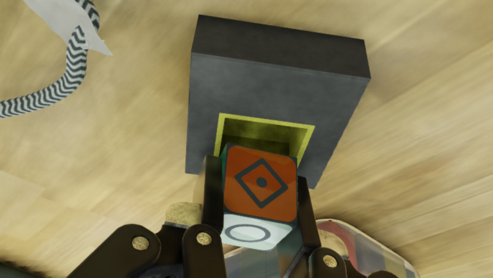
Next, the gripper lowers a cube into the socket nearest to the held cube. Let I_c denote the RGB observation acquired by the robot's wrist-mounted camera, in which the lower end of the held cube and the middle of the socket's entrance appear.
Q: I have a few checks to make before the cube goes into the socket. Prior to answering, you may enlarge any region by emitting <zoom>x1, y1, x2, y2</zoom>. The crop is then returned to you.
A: <zoom>160, 70, 360, 270</zoom>
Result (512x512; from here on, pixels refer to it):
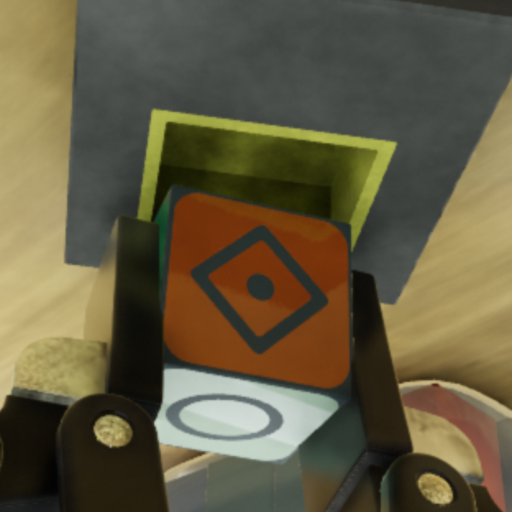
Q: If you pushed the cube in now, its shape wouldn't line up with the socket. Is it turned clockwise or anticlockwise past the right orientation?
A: It's turned clockwise past it.
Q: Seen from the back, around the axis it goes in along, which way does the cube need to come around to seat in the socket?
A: Counterclockwise
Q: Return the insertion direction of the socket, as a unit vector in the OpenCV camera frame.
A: [0.06, -0.78, 0.62]
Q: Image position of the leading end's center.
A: (234, 249)
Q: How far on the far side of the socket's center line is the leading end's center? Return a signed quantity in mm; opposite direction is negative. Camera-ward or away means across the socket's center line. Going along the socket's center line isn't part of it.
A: 8.5
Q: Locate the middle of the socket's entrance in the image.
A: (255, 199)
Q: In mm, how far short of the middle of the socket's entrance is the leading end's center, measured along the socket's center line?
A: 3.9 mm
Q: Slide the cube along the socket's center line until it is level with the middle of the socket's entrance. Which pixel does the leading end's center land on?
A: (235, 229)
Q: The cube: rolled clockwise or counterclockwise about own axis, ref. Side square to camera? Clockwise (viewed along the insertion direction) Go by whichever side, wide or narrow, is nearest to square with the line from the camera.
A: clockwise
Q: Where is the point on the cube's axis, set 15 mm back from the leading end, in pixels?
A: (229, 331)
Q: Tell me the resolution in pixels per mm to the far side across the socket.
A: 3.8
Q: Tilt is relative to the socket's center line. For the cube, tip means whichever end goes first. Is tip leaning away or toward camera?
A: toward
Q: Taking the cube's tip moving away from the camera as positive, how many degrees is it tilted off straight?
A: -3.5°
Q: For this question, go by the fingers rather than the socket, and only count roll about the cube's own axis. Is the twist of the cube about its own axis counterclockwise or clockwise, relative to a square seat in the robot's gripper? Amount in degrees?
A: 0.6° counterclockwise
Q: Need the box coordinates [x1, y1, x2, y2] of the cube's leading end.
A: [126, 182, 351, 305]
